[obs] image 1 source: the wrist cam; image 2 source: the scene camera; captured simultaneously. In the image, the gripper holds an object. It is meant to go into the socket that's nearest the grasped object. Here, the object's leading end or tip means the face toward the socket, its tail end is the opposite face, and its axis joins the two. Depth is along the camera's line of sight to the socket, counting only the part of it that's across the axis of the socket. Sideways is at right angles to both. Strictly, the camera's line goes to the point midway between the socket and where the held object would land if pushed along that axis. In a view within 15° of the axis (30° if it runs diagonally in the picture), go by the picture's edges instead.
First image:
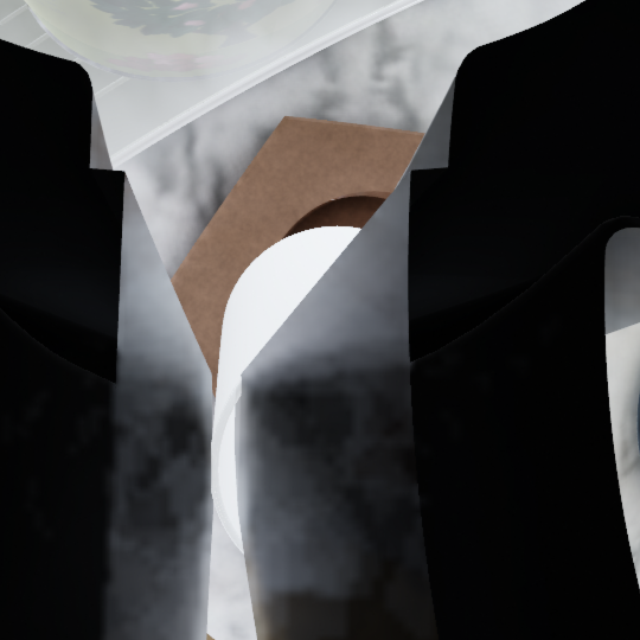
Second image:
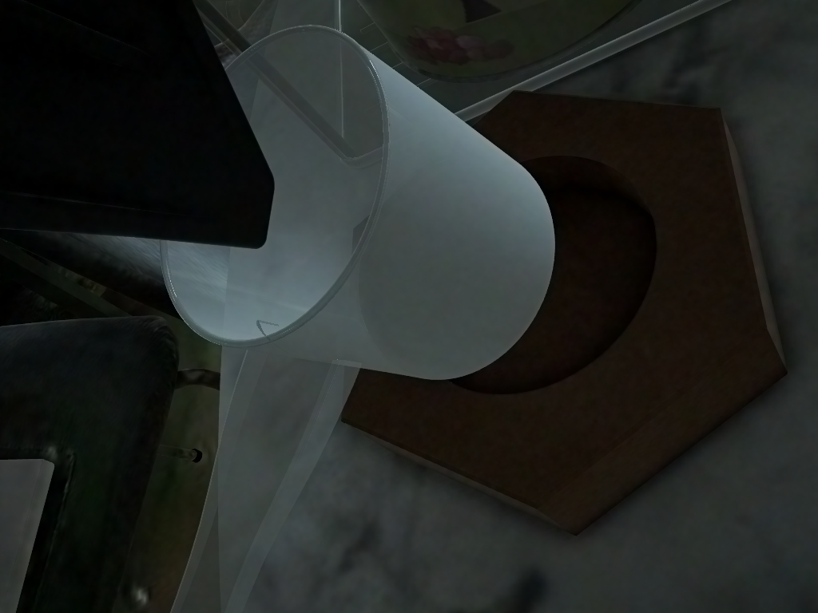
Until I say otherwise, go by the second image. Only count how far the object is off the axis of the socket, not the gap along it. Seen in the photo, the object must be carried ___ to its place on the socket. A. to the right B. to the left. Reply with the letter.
A

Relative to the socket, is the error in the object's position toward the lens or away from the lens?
Away from the lens

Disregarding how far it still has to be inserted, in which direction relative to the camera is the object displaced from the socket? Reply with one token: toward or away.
away

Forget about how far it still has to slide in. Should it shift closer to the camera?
Yes

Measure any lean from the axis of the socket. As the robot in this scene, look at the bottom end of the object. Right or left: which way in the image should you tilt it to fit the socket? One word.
left

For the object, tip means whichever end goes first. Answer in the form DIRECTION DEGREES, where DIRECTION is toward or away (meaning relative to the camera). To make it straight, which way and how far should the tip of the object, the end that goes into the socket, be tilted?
toward 8

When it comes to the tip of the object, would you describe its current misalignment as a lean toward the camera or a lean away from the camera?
Away
